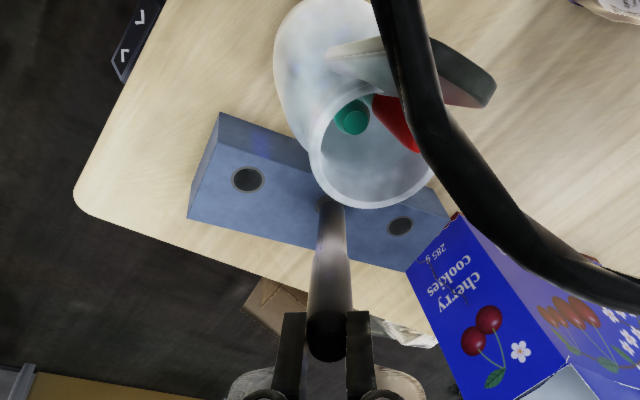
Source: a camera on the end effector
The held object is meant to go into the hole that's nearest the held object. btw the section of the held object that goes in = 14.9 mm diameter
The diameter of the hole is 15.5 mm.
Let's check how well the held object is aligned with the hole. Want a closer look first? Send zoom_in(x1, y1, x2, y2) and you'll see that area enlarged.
zoom_in(260, 140, 410, 290)
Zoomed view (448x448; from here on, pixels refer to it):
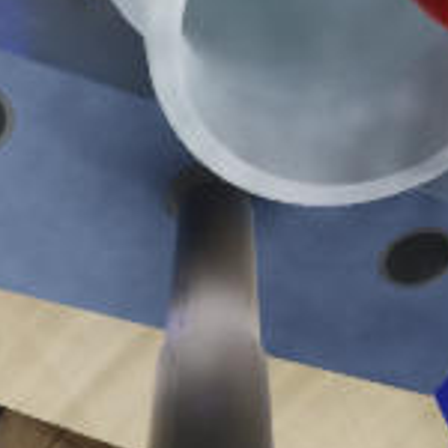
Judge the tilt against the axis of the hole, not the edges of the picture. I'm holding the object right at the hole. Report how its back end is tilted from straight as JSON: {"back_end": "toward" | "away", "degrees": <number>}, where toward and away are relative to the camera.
{"back_end": "toward", "degrees": 22}
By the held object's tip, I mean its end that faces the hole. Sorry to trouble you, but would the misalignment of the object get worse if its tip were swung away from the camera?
Yes
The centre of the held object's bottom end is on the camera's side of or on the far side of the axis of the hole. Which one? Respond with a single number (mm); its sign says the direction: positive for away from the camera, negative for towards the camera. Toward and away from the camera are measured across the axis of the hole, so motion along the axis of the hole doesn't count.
0.2
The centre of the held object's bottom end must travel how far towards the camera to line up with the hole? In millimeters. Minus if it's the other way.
0.2
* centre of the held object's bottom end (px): (215, 213)
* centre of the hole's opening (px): (210, 195)
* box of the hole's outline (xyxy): [172, 164, 248, 224]
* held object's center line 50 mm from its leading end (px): (212, 327)
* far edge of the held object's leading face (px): (222, 247)
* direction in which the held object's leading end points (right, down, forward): [0.04, -0.34, 0.94]
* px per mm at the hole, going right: 4.9
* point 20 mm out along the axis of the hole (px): (228, 262)
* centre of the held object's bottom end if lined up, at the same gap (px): (215, 212)
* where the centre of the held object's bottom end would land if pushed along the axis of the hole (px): (210, 195)
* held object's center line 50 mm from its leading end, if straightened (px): (265, 408)
